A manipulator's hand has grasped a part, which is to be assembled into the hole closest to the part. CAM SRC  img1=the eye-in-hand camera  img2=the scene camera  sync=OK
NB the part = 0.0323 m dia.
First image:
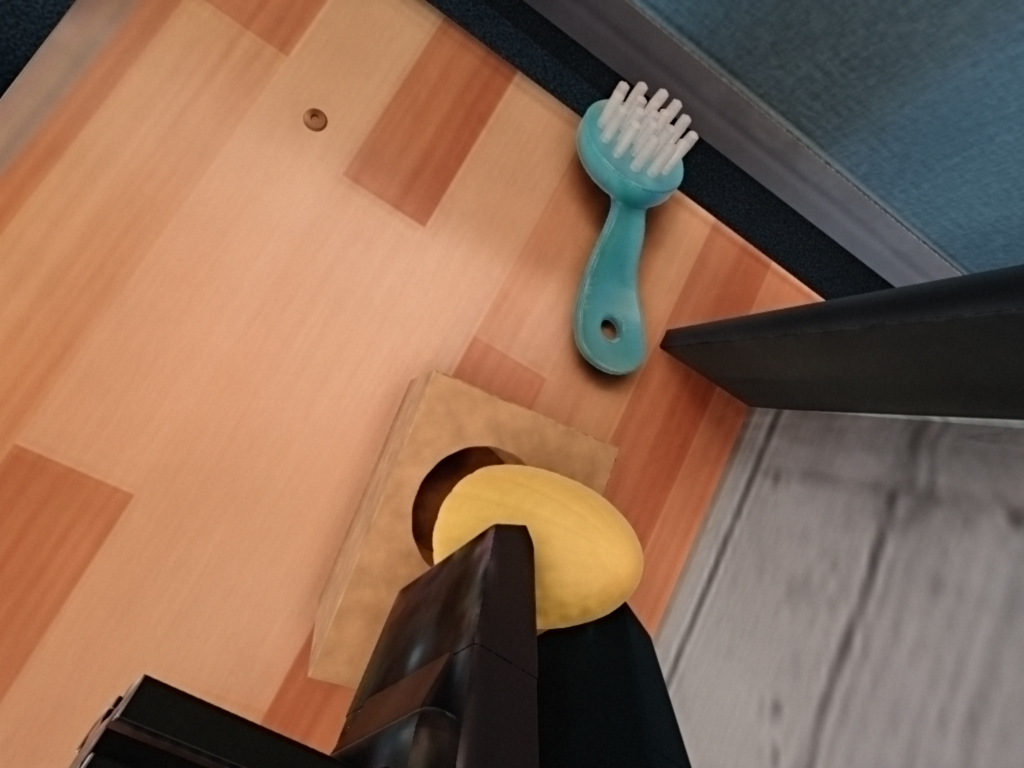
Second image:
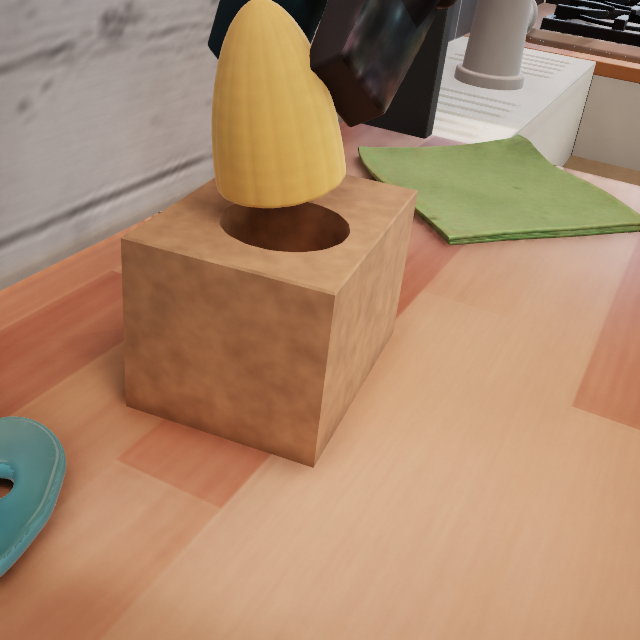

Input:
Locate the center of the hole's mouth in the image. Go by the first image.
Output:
(480, 515)

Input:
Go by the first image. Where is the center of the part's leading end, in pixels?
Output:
(500, 538)

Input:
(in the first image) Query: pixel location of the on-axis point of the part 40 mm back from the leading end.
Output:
(620, 562)

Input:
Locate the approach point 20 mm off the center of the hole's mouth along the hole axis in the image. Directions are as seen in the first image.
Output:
(505, 533)

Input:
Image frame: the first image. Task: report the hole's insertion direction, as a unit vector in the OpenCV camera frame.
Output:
[-0.30, 0.05, 0.95]

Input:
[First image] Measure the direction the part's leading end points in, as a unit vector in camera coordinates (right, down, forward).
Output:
[-0.49, 0.16, 0.86]

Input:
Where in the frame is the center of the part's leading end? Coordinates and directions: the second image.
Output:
(281, 177)

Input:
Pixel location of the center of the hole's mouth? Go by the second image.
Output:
(285, 223)

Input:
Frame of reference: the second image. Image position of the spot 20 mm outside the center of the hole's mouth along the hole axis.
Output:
(291, 146)

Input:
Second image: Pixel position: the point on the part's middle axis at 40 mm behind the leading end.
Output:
(258, 12)

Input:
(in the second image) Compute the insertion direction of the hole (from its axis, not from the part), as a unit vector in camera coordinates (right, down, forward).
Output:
[-0.10, 0.86, 0.50]

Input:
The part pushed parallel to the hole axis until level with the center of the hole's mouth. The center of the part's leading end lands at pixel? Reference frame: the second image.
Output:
(278, 217)

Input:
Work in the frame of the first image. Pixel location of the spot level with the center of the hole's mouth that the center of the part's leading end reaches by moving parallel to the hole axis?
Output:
(488, 527)

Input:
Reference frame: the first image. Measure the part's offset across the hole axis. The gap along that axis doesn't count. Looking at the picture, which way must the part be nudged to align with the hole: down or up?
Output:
Up

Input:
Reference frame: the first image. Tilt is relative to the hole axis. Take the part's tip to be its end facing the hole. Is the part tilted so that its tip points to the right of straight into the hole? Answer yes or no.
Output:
no

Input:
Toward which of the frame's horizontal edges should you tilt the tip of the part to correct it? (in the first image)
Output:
Toward the top edge

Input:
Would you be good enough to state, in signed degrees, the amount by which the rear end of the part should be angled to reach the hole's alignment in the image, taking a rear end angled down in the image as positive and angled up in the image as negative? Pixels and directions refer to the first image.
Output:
+7°

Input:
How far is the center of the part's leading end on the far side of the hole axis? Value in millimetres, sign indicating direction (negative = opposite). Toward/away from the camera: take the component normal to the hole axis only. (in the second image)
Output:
3.2
